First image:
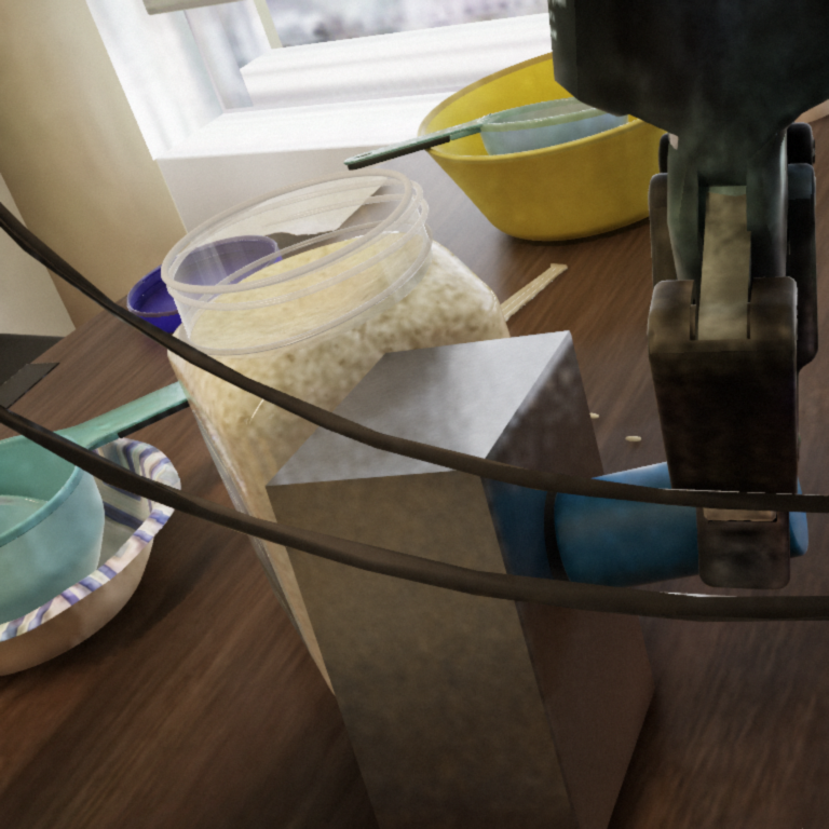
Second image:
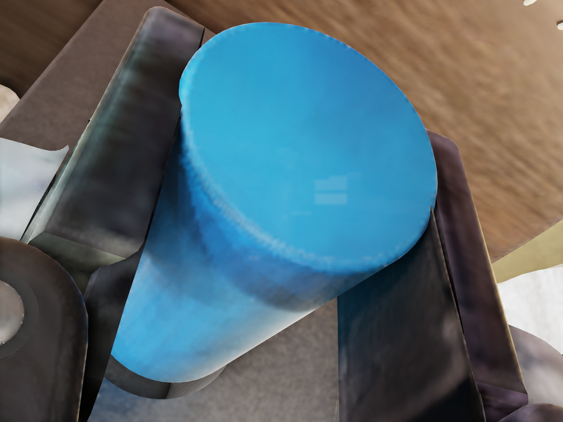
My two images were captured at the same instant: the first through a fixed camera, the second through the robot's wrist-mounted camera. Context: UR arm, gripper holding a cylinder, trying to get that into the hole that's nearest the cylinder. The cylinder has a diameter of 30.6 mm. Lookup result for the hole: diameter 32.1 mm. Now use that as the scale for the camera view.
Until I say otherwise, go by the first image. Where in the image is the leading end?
(573, 540)
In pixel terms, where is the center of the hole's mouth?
(564, 532)
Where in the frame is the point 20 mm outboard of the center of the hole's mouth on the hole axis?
(636, 528)
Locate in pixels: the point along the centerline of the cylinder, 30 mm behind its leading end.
(681, 519)
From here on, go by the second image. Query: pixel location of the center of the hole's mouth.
(161, 312)
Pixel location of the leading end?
(174, 300)
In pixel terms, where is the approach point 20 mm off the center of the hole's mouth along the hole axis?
(205, 270)
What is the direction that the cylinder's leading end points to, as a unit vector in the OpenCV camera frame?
[-0.42, 0.42, 0.80]
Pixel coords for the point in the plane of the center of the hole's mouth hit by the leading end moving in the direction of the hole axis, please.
(169, 305)
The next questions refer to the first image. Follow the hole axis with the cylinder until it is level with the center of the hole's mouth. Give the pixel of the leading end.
(565, 540)
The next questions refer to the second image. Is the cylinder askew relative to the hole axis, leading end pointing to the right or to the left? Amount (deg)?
right, 6 degrees
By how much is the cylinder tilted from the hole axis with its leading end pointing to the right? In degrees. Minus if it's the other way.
6
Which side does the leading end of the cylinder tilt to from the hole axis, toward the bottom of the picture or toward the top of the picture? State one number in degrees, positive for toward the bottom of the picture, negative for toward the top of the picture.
-5
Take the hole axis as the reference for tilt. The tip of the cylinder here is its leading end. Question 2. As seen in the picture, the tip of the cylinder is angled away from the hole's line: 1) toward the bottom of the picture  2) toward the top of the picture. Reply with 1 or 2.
2
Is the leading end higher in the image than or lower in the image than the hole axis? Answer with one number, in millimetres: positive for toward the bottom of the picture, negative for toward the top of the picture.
-2
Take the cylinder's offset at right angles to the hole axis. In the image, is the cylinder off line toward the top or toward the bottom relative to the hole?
Toward the top
